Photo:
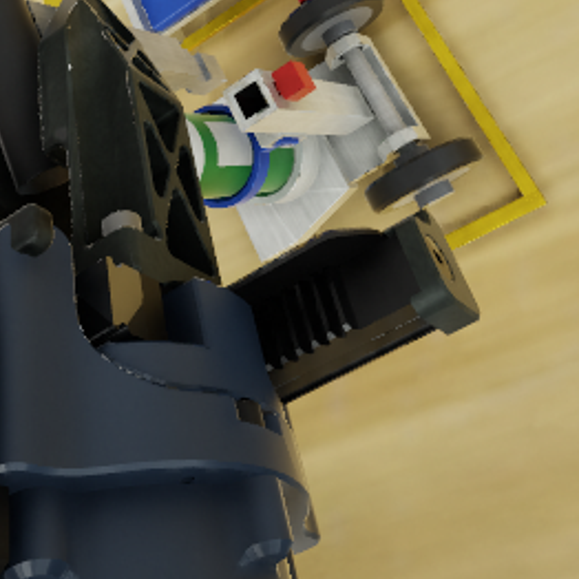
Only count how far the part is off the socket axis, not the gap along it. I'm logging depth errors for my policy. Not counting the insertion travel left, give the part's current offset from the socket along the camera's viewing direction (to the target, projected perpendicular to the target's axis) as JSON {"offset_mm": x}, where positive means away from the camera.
{"offset_mm": 3.8}
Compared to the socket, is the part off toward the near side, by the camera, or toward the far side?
Toward the far side, 3.8 mm.
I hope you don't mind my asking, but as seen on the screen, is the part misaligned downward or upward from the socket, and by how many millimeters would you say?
Upward, 5.9 mm
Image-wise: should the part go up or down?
Down
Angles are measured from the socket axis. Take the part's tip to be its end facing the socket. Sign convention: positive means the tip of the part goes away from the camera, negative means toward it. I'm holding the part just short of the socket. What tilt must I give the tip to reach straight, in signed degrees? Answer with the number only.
-5
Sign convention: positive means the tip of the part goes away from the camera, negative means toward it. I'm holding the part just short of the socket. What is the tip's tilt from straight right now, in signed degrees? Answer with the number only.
5
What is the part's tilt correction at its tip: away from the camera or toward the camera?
The tip needs 5° toward the camera.
